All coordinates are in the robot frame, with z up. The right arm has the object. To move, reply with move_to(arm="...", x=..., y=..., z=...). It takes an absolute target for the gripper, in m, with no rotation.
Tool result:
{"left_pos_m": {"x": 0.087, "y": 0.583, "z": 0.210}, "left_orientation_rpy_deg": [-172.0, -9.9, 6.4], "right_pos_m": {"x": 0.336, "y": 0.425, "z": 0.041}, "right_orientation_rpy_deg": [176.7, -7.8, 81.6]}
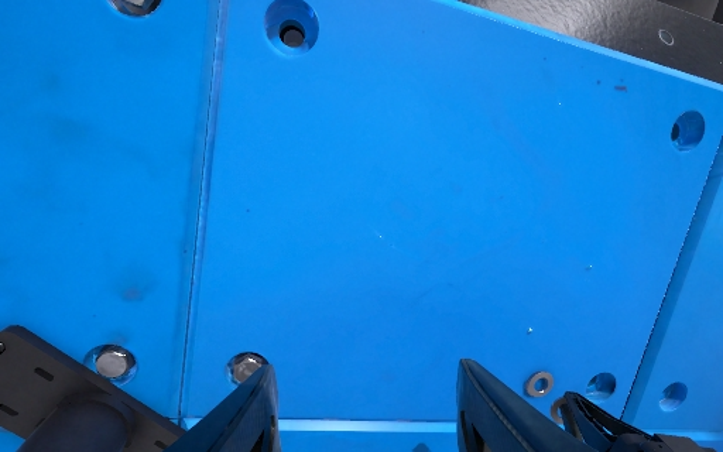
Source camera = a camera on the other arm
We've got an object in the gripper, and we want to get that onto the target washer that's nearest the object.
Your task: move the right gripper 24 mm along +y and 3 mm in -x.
move_to(arm="right", x=0.333, y=0.449, z=0.041)
